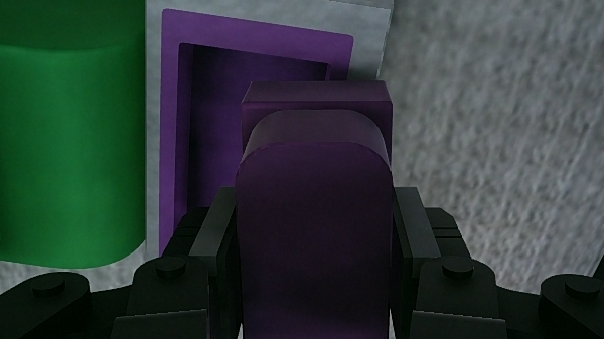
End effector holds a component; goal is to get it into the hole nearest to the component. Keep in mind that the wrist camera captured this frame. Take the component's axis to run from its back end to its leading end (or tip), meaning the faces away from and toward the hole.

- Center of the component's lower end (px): (318, 207)
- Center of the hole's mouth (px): (243, 173)
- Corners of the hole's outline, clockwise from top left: (178, 42), (332, 64), (295, 277), (172, 261)
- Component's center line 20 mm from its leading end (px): (317, 246)
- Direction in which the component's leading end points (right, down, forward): [0.02, -0.34, 0.94]
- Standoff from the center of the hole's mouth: 8 mm
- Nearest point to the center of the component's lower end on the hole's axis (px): (239, 193)

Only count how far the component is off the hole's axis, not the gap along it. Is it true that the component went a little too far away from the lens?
Yes

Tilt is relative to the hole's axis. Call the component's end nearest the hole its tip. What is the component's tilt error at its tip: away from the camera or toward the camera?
The tip is off by 14° away from the camera.

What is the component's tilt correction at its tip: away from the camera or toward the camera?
The tip needs 14° toward the camera.

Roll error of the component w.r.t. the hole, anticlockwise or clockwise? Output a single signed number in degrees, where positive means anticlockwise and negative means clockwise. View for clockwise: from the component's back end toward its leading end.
+9

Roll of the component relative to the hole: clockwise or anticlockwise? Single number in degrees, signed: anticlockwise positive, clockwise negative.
+9
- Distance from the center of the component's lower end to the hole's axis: 19 mm
